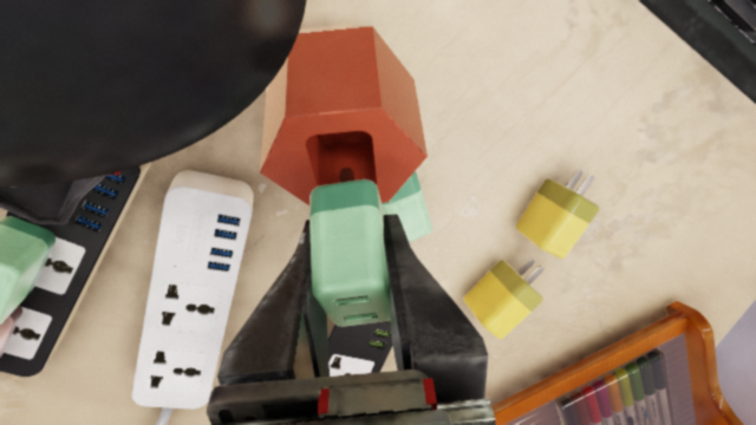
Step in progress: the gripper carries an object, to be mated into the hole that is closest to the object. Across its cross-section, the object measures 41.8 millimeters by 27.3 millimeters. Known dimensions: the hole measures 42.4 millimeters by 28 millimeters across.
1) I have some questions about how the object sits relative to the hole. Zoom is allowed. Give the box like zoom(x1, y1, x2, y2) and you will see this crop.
zoom(160, 30, 450, 320)
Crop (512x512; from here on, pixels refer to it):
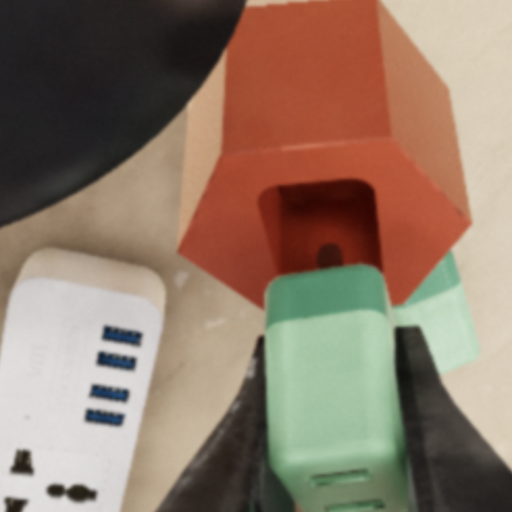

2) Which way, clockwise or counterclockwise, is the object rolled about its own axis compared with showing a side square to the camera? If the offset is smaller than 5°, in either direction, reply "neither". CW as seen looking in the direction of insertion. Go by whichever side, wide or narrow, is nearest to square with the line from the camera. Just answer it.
Counterclockwise

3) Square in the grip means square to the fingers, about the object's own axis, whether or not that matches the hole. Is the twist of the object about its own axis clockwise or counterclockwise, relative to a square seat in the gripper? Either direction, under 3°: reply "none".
Counterclockwise

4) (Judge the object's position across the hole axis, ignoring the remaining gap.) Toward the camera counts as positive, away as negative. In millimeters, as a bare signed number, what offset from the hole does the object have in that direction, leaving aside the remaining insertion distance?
-3

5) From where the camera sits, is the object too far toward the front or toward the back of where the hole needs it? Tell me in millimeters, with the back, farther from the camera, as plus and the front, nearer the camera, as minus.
+3 mm

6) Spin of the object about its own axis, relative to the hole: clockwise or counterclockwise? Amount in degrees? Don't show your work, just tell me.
Counterclockwise, 5°

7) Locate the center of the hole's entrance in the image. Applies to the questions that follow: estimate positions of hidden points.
[324, 240]

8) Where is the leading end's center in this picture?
[334, 260]

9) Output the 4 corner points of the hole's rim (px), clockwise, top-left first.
[252, 187], [373, 176], [384, 284], [282, 293]

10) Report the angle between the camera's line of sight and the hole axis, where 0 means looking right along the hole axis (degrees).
51°

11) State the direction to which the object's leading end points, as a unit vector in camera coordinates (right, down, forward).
[-0.08, -0.84, 0.53]

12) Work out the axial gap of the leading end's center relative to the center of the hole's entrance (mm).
4 mm

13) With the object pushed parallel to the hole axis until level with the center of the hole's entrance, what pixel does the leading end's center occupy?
[333, 248]
